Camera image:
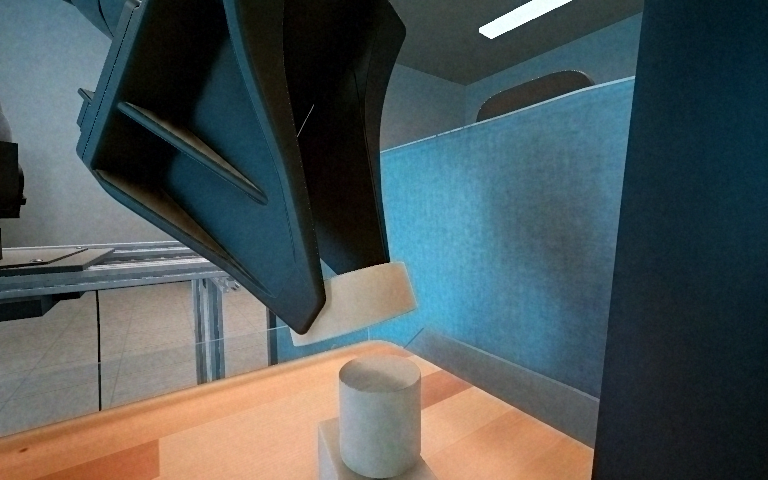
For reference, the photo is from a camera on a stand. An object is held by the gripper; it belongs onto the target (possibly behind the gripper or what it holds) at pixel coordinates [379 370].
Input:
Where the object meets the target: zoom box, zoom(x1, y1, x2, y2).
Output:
zoom(210, 230, 430, 450)
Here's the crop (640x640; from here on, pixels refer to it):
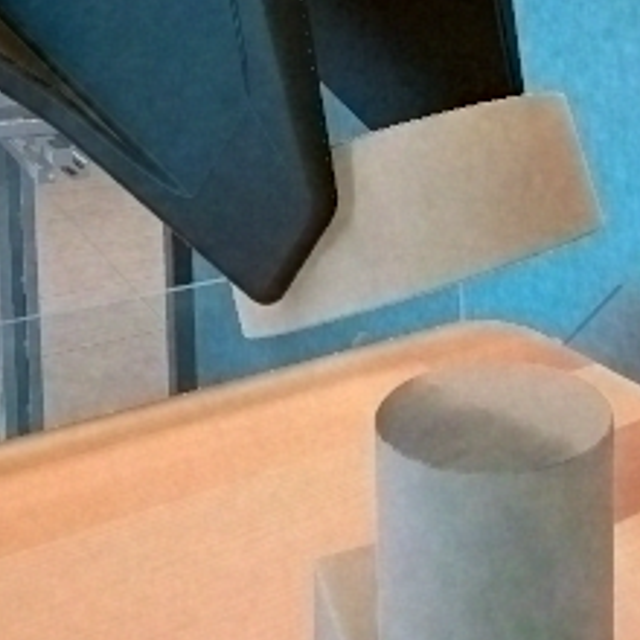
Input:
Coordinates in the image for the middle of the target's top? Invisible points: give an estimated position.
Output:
x=494, y=409
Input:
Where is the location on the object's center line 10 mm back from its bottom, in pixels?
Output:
x=405, y=190
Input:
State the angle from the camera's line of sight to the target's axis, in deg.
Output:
64.1
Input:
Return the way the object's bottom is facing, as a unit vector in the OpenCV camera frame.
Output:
[0.29, 0.94, -0.17]
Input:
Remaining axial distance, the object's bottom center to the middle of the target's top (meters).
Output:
0.0194 m
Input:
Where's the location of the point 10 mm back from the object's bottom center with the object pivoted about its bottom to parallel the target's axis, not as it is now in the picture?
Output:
x=428, y=189
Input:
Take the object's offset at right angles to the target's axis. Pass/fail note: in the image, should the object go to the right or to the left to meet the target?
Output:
To the right
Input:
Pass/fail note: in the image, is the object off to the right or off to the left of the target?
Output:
Off to the left
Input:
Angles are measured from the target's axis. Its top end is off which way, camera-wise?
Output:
Away from the camera.
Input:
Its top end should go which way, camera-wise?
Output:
Toward the camera.
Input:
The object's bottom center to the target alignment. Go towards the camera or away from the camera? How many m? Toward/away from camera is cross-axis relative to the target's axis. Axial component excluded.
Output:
0.0092 m away
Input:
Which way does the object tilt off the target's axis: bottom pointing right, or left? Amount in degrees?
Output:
15.6° right
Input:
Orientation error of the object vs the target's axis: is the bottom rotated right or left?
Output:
right
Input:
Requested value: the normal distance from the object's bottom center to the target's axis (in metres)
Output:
0.0117
